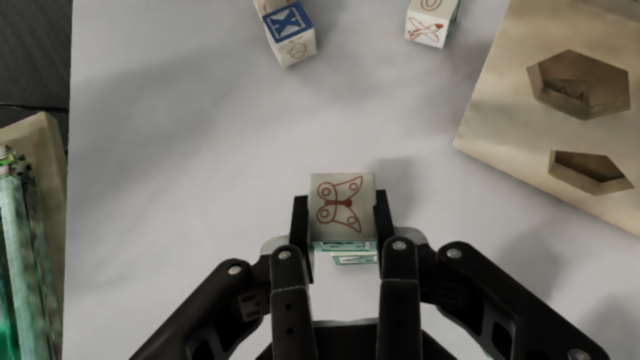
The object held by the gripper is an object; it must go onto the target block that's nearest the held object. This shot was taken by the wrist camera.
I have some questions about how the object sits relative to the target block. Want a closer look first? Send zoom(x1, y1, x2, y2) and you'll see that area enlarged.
zoom(280, 160, 400, 280)
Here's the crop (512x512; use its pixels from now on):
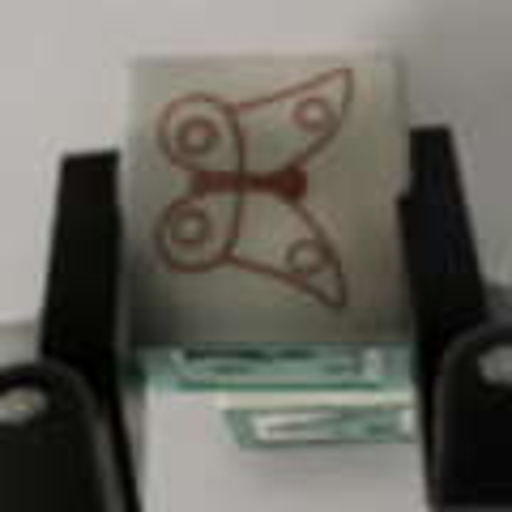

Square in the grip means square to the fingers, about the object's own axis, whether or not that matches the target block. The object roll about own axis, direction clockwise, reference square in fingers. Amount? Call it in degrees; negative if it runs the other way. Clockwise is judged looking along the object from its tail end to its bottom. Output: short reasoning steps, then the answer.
Across its bottom, its midline runs from [151, 265] to [407, 261]
Square in the fingers, that would run from [152, 273] to [407, 252]
So it's rolled about 4° clockwise
So: 4

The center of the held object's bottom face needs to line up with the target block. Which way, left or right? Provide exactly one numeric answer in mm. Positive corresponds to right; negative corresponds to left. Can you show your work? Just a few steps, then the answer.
Bottom at [278, 263], target block at [323, 295]
Gap along the axis ≈ 35.2 mm
Pushed straight on, it lands at [295, 333]
Its miss has a component of 29.0 px left
Scale that way ≈ 7.43 px/mm
Offset = 29.0 / 7.43 = 3.9 mm
So: 3.9

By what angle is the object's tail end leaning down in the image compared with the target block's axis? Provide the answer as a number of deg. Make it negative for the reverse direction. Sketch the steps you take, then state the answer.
Bottom at [278, 263]
30 mm back along its center line: [264, 194]
If it were straight, that would be at [260, 183]
The difference has a component of 10.3 px down in the image
At about 9.43 px/mm, that's 10.3 / 9.43 = 1.1 mm
Its tail end leans asin(1.1 / 30) = 2° that way, so its bottom points up in the image
So: 2

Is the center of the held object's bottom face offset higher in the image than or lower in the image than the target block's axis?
Lower

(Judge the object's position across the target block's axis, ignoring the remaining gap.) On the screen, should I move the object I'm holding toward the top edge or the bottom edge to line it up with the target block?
top
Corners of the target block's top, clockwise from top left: [209, 192], [425, 179], [443, 403], [216, 414]
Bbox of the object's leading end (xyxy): [150, 135, 412, 395]
